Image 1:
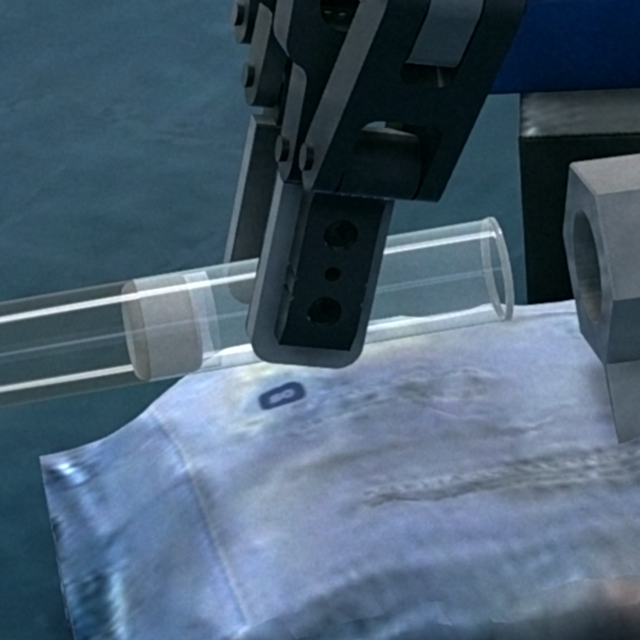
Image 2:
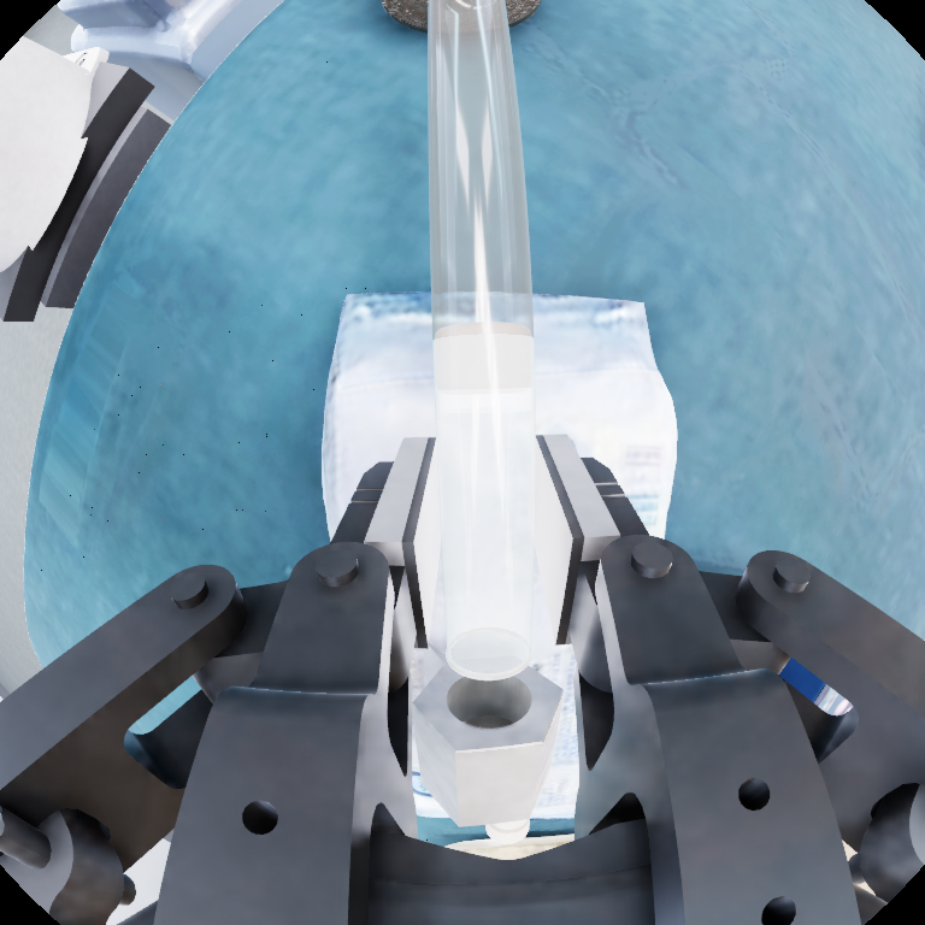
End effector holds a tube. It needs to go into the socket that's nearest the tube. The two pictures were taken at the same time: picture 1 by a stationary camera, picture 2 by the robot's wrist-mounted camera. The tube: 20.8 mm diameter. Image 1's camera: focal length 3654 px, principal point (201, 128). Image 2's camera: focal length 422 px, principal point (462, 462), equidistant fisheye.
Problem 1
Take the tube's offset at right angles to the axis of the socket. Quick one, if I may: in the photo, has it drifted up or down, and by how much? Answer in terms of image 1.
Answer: Up, 1.6 mm
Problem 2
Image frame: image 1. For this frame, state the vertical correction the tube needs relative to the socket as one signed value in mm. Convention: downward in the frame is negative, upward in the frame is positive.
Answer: -1.6 mm
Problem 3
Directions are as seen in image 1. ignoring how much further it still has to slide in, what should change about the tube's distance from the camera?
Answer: make it farther
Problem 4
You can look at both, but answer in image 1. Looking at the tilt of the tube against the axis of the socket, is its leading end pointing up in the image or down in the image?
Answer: up
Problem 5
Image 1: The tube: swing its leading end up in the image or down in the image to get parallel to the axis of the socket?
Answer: down
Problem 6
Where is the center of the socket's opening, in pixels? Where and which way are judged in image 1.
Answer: (587, 265)
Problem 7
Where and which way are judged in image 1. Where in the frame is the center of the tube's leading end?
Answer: (501, 269)
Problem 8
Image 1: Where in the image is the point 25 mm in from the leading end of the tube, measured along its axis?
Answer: (376, 290)
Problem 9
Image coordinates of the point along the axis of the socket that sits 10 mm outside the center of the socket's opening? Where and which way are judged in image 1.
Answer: (537, 272)
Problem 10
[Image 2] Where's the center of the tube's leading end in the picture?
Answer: (488, 654)
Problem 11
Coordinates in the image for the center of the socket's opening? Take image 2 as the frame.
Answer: (489, 698)
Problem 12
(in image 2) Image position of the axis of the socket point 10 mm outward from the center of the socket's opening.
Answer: (489, 671)
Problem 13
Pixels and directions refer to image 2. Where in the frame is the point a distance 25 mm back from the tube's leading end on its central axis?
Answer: (488, 562)
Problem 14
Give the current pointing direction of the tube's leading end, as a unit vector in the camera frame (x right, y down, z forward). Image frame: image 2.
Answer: [0.03, 0.98, 0.19]
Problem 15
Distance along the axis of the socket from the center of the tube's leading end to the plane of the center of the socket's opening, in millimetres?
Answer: 17.3 mm
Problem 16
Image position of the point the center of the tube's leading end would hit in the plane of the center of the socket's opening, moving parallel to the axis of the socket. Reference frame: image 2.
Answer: (487, 703)
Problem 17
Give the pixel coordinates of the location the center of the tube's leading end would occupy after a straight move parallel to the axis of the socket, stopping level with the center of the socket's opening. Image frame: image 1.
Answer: (587, 257)
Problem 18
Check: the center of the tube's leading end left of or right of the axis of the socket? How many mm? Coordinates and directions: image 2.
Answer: 0.4 mm left
